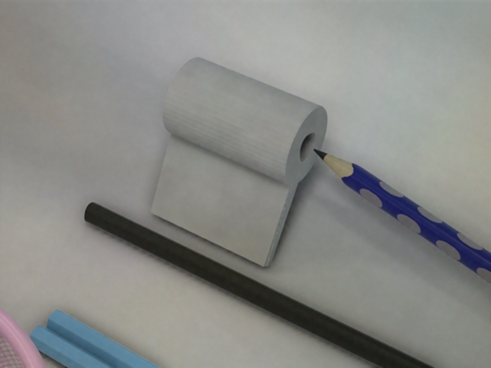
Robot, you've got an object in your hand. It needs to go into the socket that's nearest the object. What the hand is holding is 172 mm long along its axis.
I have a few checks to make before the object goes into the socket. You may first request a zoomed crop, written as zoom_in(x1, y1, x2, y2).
zoom_in(270, 80, 410, 220)
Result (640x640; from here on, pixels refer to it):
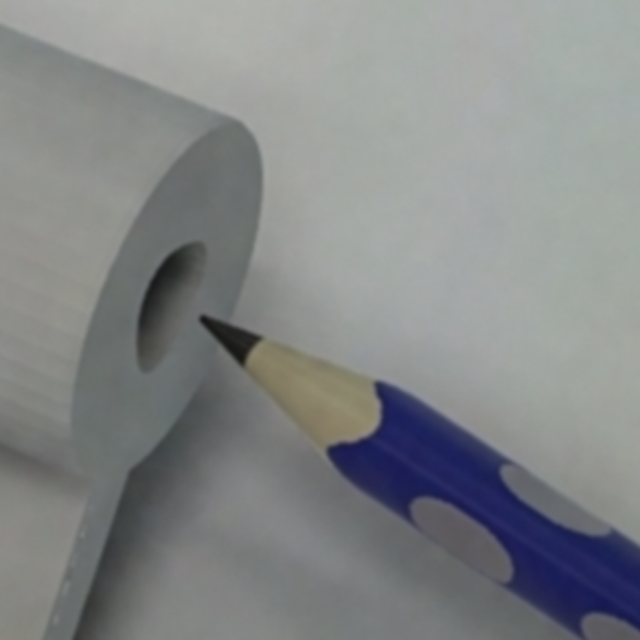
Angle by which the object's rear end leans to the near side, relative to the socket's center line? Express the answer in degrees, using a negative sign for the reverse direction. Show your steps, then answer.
If it were straight, the object would be seen about 71° from end-on
It's seen about 68° from end-on
Its rear end leans 71 - 68 = 3° to the near side, so its leading end points to the far side
=> 3
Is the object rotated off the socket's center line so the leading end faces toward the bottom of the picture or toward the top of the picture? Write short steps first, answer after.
Leading end at (201, 317)
30 mm back along its center line: (561, 559)
If it were straight, that would be at (606, 488)
The difference has a component of 82.6 px toward the bottom of the picture
At about 15.58 px/mm, that's 82.6 / 15.58 = 5.3 mm
Its rear end leans asin(5.3 / 30) = 10° that way, so its leading end points toward the top of the picture
=> up
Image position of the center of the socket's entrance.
(169, 303)
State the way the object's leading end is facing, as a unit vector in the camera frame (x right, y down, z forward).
[-0.74, -0.53, 0.41]
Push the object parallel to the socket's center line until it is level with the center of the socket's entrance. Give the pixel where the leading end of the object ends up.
(166, 303)
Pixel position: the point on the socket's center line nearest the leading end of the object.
(203, 317)
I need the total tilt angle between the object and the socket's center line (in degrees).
11
